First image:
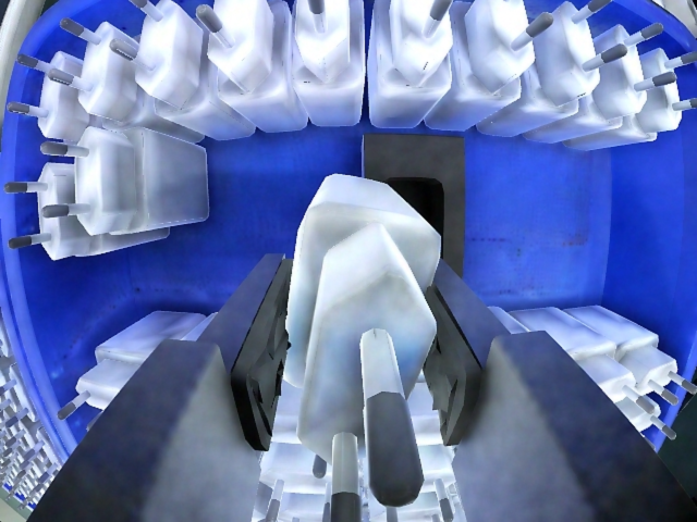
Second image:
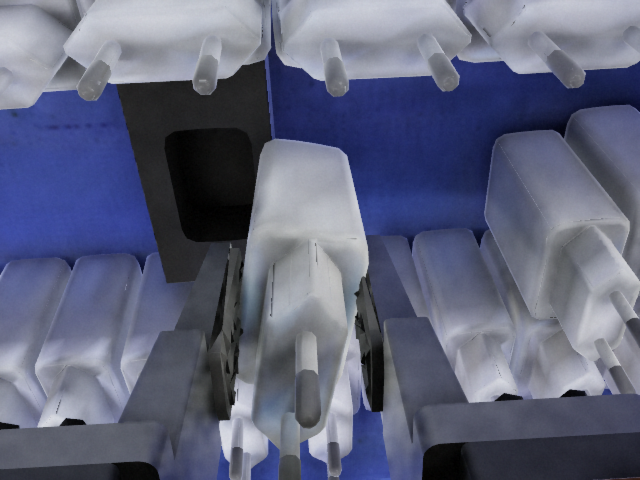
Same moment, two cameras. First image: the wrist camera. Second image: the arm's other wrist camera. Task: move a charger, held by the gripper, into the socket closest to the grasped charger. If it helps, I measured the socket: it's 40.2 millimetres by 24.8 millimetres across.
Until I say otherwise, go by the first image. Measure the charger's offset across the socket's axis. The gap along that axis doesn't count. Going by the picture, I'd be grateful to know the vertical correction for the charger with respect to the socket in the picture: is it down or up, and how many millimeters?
Up, 1 mm

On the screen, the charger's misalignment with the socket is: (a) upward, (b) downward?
(b) downward

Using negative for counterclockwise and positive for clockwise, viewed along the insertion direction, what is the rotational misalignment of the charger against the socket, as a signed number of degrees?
+12.0°

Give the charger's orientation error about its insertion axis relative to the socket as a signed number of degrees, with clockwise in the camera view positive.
12.0°

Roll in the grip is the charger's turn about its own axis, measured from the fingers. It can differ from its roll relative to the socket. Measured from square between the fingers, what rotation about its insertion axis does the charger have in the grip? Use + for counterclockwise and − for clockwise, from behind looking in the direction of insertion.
-12.0°

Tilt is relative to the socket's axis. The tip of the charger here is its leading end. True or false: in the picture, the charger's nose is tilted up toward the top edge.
True

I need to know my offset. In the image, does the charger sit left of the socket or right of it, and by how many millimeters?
Left of it, 24 mm

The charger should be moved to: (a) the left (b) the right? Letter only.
b
